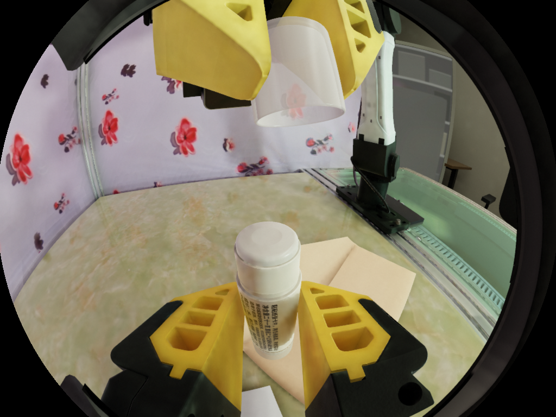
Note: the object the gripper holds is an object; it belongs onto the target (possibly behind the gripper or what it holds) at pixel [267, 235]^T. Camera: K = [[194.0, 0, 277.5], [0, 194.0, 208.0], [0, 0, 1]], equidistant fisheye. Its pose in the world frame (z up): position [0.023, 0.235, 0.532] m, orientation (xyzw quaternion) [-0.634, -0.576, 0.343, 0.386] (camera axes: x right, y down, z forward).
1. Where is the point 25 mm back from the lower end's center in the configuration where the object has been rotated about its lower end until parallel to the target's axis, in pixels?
(301, 35)

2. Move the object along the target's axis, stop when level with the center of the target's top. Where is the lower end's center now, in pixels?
(294, 228)

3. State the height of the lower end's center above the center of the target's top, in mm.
36 mm

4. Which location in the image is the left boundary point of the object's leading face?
(254, 124)

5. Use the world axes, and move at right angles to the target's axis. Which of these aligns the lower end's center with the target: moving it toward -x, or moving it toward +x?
+x

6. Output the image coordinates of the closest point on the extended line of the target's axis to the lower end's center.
(265, 117)

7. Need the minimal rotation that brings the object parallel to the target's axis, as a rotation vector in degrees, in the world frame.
[-7, 15, 0]

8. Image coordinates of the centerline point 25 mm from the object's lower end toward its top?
(286, 44)

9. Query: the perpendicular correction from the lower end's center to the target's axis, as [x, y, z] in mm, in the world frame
[3.2, -9.6, 0.0]

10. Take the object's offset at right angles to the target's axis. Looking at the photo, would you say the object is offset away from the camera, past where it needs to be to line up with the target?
Yes

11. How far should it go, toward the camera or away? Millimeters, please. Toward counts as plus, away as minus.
+4 mm

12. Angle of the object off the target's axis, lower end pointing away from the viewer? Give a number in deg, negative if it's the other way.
-14

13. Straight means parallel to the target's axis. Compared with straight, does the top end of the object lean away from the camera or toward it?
away

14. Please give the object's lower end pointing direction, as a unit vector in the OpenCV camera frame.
[0.14, 0.96, 0.24]

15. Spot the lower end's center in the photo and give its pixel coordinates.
(300, 118)
